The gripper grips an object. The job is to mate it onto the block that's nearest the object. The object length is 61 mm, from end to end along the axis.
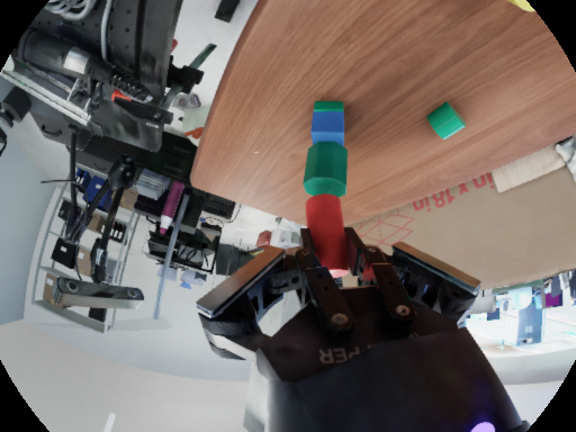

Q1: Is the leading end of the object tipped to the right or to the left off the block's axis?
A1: Left
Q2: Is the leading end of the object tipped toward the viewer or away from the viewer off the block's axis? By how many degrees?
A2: 5° away
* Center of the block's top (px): (325, 189)
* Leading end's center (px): (323, 203)
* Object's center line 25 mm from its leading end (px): (325, 230)
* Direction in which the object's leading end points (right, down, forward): [0.00, -0.88, 0.47]
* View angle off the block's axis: 60°
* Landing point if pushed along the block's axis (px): (324, 188)
